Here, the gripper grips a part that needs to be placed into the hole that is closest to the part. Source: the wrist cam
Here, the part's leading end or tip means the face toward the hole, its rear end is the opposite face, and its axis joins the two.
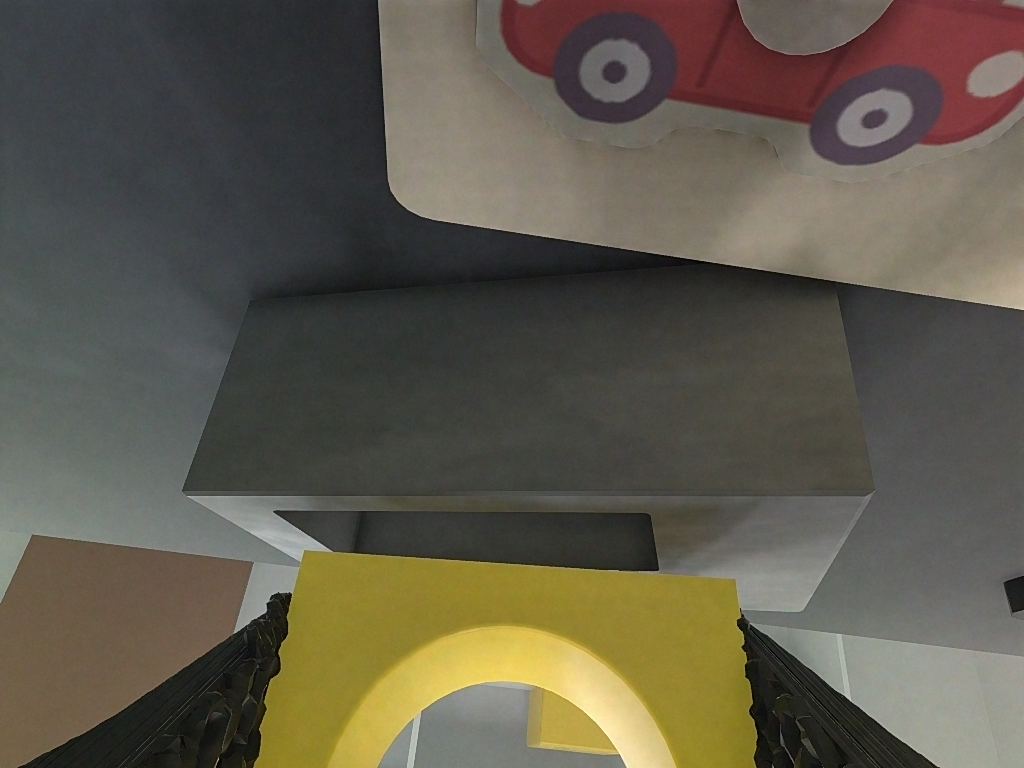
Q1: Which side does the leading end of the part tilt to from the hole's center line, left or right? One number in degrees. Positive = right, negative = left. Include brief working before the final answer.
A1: Leading end at (516, 598)
20 mm back along its center line: (506, 748)
If it were straight, that would be at (503, 749)
The difference has a component of 2.9 px right
At about 7.49 px/mm, that's 2.9 / 7.49 = 0.4 mm
Its rear end leans asin(0.4 / 20) = 1° that way, so its leading end points left
Answer: -1
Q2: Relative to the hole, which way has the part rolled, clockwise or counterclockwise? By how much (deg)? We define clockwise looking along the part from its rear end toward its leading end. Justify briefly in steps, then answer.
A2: Across its leading end, its midline runs from (324, 585) to (710, 611)
Matched to the hole, that would run from (338, 600) to (716, 595)
So it's rolled about 14° clockwise
Answer: 14° clockwise
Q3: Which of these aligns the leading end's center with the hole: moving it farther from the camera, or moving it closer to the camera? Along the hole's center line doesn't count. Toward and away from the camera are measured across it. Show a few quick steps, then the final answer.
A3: Leading end at (516, 598), hole at (473, 542)
Gap along the axis ≈ 9.5 mm
Pushed straight in, it lands at (521, 536)
Its miss has a component of 10.7 px closer to the camera
Scale that way ≈ 1.85 px/mm
Offset = 10.7 / 1.85 = 5.8 mm
Answer: farther
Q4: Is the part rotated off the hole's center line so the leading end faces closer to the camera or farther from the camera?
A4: farther
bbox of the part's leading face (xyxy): [302, 547, 737, 639]
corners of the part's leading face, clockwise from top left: (302, 547), (737, 576), (688, 639), (342, 615)
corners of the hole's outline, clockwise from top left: (270, 510), (650, 512), (659, 571), (350, 563)
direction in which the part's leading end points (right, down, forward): [0.06, -0.80, 0.60]
